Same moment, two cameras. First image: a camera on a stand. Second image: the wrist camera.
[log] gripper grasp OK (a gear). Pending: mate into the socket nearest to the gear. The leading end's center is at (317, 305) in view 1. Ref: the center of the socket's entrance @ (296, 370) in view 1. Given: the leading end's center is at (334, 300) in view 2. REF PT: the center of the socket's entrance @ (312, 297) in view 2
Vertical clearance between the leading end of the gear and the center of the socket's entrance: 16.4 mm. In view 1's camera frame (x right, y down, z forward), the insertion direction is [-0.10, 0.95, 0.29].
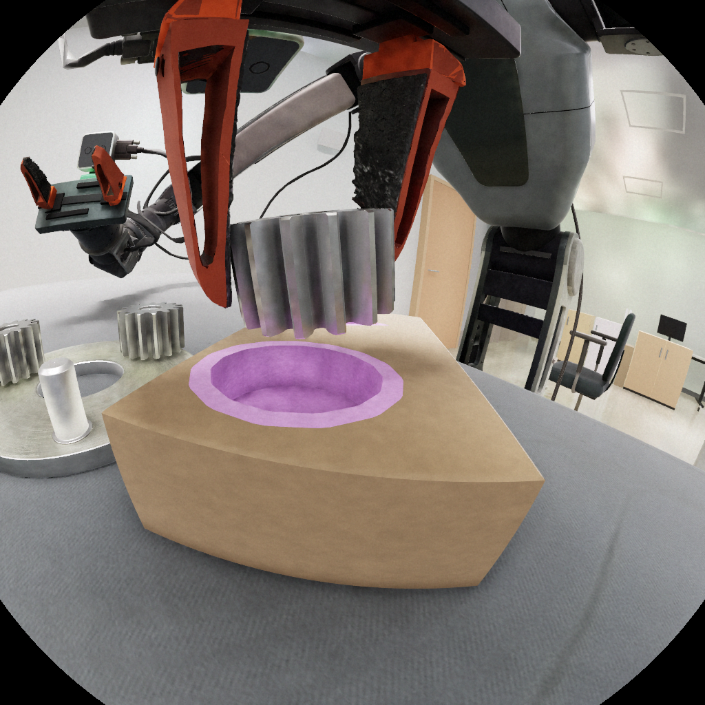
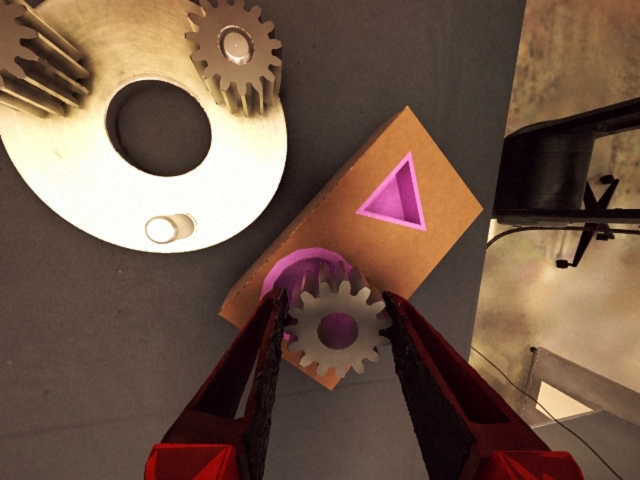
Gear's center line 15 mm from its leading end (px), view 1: (312, 252)
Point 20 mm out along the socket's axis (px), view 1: (301, 294)
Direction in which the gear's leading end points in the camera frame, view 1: [0.06, 0.88, 0.48]
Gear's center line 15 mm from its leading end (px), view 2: (336, 317)
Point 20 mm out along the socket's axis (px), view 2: (320, 313)
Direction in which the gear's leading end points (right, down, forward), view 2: [0.01, -0.18, 0.98]
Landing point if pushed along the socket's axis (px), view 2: (325, 289)
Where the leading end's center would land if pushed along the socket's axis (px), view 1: (313, 362)
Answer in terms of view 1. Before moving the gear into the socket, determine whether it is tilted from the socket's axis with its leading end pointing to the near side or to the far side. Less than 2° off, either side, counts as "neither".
Far side
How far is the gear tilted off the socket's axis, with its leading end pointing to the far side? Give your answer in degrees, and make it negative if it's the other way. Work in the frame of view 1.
10
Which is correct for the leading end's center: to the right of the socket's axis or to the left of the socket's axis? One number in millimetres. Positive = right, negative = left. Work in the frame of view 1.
4.6
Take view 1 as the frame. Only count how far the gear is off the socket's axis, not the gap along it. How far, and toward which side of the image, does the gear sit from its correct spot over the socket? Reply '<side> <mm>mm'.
right 4.6mm
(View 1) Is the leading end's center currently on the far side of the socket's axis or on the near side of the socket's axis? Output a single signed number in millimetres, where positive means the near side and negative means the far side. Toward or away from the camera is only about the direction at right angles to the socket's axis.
-7.3
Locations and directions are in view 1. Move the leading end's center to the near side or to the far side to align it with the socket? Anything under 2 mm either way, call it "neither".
Near side
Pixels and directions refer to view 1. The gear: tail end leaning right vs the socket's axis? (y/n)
No
